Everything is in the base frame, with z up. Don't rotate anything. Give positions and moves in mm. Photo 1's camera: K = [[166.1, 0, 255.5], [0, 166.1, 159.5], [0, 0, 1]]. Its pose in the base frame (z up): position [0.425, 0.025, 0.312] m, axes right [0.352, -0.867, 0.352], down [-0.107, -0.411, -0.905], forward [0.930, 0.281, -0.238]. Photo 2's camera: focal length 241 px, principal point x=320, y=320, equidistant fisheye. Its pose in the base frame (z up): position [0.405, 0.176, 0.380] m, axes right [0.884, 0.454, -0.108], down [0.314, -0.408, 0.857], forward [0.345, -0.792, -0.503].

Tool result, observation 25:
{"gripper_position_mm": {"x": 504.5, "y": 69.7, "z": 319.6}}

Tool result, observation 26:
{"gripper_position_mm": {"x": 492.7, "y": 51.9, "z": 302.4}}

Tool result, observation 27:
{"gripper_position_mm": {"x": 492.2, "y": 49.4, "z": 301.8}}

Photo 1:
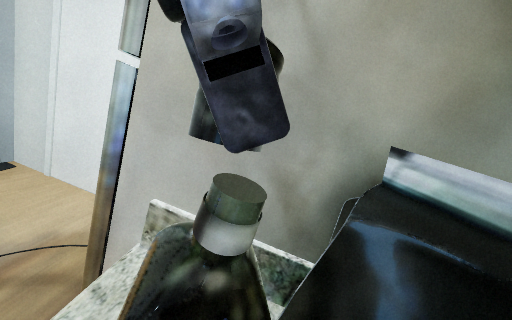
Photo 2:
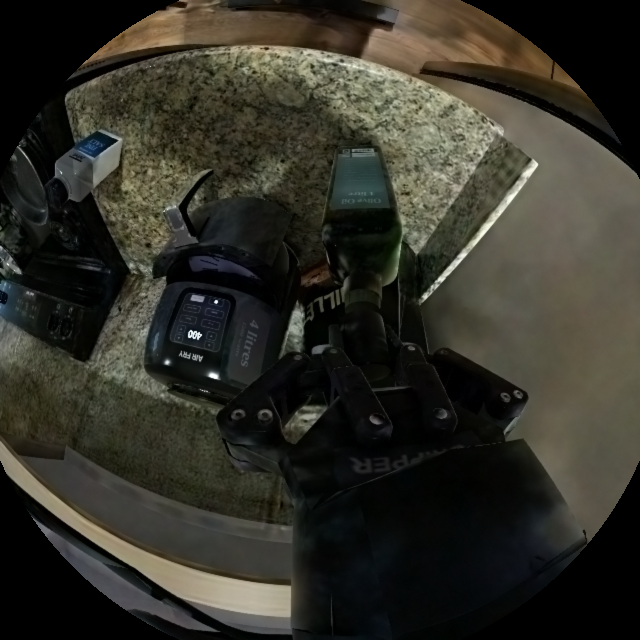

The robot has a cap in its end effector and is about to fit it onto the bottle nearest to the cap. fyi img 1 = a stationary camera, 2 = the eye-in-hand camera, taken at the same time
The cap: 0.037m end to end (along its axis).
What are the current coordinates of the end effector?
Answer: {"x": 492.2, "y": 49.4, "z": 301.8}
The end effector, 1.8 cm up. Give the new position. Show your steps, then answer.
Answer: Now at {"x": 492.2, "y": 49.4, "z": 301.8}
Move by {"x": 0.0, "y": 0.0, "z": 18.0}
x: 492.2 + 0.0 = 492.2
y: 49.4 + 0.0 = 49.4
z: 301.8 + 18.0 = 319.8
So: {"x": 492.2, "y": 49.4, "z": 319.8}
